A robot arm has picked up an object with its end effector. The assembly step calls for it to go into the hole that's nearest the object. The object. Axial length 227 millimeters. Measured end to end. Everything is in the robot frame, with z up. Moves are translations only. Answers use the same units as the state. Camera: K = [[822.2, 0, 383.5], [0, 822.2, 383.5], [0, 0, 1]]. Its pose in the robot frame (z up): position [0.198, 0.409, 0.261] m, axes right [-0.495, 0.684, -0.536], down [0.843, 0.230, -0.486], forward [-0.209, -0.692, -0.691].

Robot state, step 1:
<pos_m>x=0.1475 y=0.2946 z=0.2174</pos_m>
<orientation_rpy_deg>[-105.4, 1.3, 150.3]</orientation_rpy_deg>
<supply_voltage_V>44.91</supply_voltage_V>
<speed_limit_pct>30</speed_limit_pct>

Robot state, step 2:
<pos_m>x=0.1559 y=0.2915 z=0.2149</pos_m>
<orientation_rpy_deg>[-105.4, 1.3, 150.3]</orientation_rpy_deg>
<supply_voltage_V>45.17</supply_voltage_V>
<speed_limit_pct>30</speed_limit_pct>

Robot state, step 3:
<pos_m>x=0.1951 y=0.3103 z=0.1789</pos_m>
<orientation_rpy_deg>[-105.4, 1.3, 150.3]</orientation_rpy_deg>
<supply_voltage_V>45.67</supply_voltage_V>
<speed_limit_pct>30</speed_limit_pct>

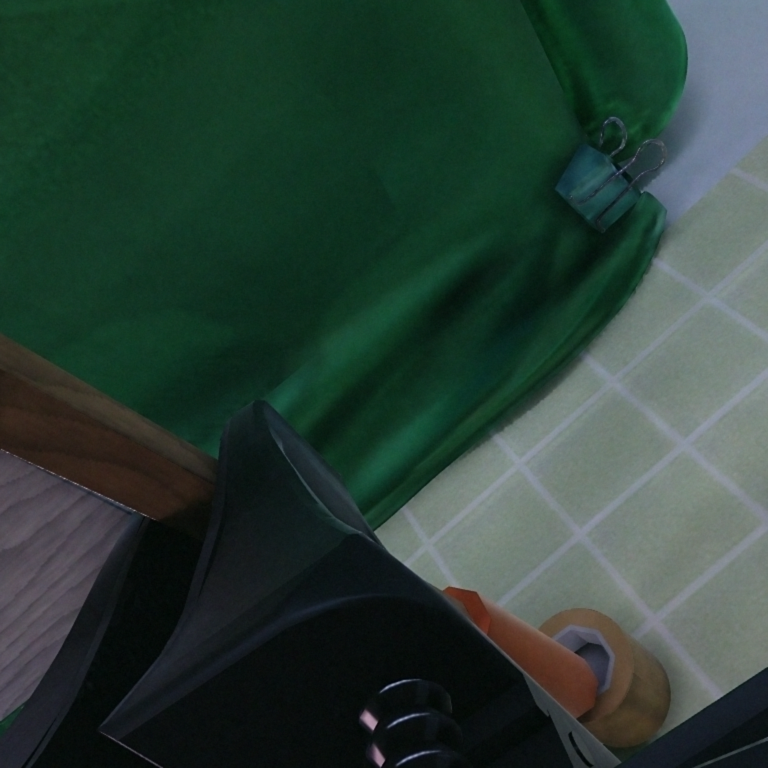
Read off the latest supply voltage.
45.67 V

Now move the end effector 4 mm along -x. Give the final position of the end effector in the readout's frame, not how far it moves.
x=0.1911 y=0.3103 z=0.1789

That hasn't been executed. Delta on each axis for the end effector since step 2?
x=0.0392 y=0.0188 z=-0.0360
